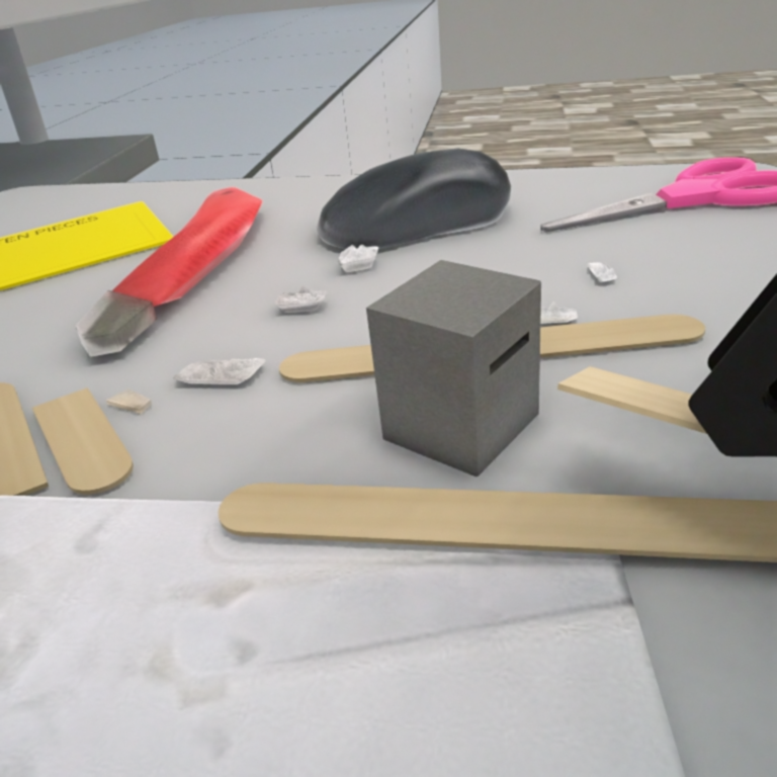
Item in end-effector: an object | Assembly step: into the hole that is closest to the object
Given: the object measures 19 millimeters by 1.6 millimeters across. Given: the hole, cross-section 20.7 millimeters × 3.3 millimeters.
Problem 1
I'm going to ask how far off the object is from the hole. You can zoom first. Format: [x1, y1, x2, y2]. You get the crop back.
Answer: [427, 200, 777, 550]
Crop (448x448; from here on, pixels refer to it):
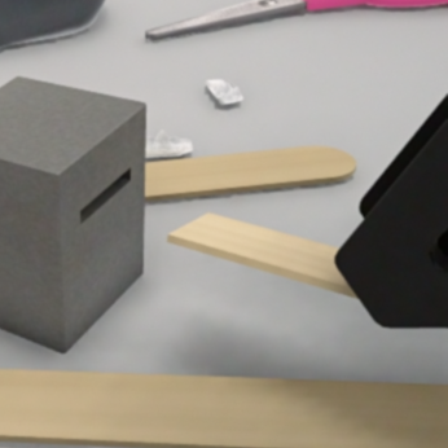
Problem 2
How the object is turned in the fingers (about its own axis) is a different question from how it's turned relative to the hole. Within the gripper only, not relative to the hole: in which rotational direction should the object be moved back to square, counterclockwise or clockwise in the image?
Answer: Counterclockwise
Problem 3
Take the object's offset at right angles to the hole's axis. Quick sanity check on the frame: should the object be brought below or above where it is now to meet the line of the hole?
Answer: Above
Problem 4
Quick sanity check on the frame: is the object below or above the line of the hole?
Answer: Below
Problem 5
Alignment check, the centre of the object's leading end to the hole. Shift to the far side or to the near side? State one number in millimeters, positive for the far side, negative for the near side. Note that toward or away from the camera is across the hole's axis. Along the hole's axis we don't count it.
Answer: -0.5
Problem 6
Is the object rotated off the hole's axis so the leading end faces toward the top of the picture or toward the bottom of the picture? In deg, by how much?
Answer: 0 degrees
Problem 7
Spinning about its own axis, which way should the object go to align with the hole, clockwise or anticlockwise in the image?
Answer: It should go anticlockwise.
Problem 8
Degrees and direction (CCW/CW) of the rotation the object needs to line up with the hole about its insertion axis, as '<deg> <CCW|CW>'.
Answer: 15 CCW
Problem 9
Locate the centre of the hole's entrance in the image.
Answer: [106, 195]
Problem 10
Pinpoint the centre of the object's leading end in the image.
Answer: [188, 226]
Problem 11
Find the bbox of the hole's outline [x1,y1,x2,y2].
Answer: [80, 166, 130, 224]
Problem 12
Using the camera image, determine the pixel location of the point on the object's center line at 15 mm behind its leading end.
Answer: [261, 247]
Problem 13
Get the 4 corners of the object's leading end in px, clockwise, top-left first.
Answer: [168, 234], [208, 212], [207, 219], [166, 242]
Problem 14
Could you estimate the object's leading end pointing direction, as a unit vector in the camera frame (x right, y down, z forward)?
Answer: [-0.78, -0.27, 0.56]
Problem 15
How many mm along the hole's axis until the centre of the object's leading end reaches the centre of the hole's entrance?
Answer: 18.9 mm
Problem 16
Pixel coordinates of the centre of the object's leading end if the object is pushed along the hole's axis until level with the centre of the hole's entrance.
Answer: [105, 203]
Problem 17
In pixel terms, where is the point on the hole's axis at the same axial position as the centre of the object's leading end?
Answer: [190, 218]
